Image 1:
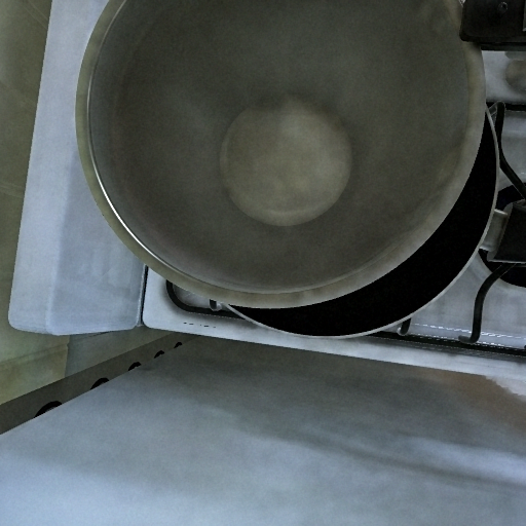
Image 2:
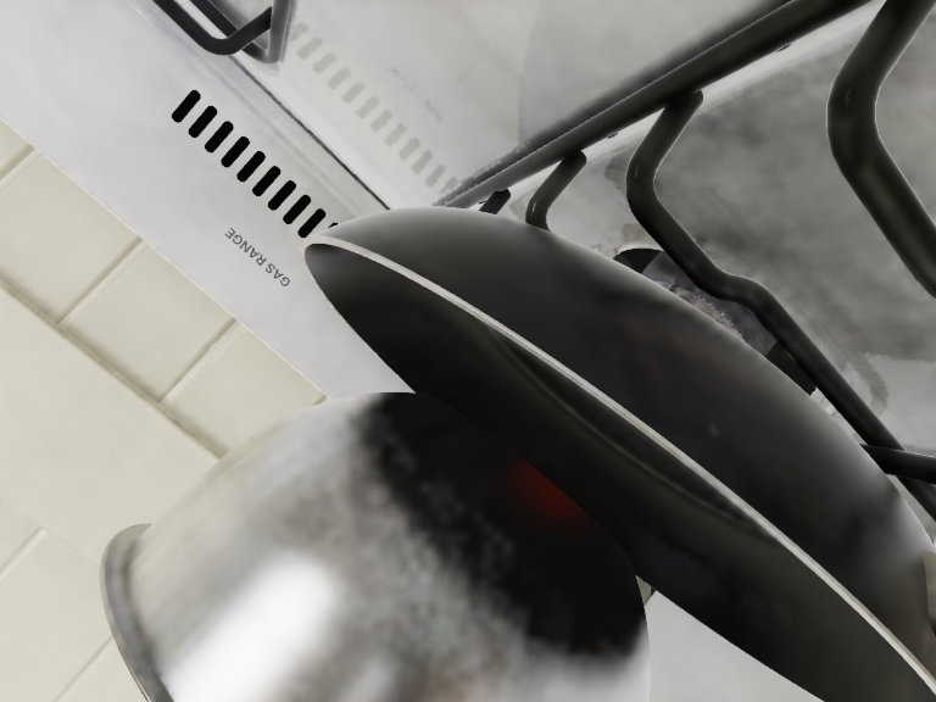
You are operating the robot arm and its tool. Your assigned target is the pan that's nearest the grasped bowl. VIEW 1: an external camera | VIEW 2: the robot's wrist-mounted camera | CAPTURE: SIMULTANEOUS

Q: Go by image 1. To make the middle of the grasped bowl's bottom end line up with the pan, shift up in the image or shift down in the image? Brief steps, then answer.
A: Leading end at (284, 160), pan at (322, 170)
Gap along the axis ≈ 5.3 mm
Pushed straight in, it lands at (285, 162)
Its miss has a component of 9.6 px up in the image
Scale that way ≈ 1.25 px/mm
Offset = 9.6 / 1.25 = 7.7 mm
=> Down

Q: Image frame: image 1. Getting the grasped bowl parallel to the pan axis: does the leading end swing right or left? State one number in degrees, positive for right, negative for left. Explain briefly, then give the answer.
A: Leading end at (284, 160)
50 mm back along its center line: (279, 140)
If it were straight, that would be at (280, 140)
The difference has a component of 1.4 px left
At about 1.49 px/mm, that's 1.4 / 1.49 = 0.9 mm
Its rear end leans asin(0.9 / 50) = 1° that way, so its leading end points right
=> -1

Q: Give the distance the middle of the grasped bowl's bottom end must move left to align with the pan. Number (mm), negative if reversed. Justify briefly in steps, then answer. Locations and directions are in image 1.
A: Leading end at (284, 160), pan at (322, 170)
Gap along the axis ≈ 5.3 mm
Pushed straight in, it lands at (285, 162)
Its miss has a component of 37.7 px left
Scale that way ≈ 1.26 px/mm
Offset = 37.7 / 1.26 = 29.9 mm
=> -29.9
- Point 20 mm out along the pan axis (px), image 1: (323, 164)
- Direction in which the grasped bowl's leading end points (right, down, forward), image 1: [0.13, 0.03, 0.99]
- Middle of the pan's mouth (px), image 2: (572, 487)
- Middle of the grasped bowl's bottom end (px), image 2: (524, 475)
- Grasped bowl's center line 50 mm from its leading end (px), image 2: (447, 572)
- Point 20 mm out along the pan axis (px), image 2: (540, 530)
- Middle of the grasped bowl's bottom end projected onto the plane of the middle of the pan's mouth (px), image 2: (531, 465)

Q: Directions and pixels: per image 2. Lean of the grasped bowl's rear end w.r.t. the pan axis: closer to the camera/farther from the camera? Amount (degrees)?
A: Farther, 1°

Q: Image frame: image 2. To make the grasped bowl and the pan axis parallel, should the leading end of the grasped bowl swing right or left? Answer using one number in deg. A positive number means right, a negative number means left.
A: 0
